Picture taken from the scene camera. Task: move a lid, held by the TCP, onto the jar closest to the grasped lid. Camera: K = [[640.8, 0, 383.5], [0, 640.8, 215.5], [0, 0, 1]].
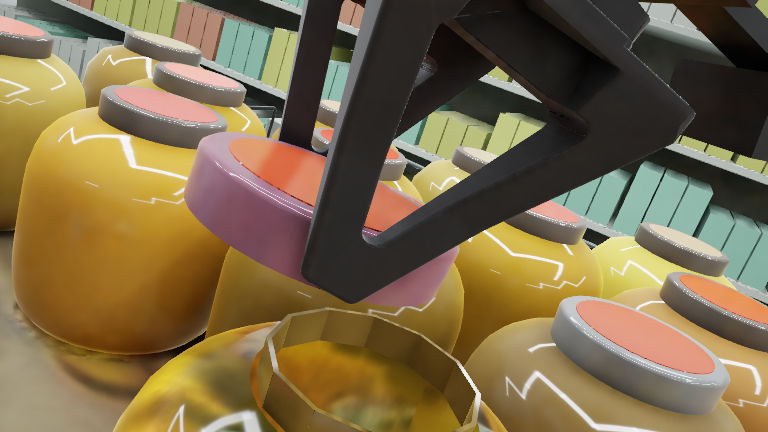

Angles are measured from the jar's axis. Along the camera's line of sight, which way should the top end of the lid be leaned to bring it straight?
Toward the camera

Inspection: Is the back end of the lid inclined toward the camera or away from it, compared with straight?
The back end is inclined 4° away from the camera.

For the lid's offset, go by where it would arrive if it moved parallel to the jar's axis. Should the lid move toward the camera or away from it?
toward

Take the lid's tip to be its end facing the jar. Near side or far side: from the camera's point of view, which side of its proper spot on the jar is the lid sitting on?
Far side

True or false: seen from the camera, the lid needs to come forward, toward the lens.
True

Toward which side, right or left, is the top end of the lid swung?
right

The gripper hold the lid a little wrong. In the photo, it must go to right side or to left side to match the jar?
Right side
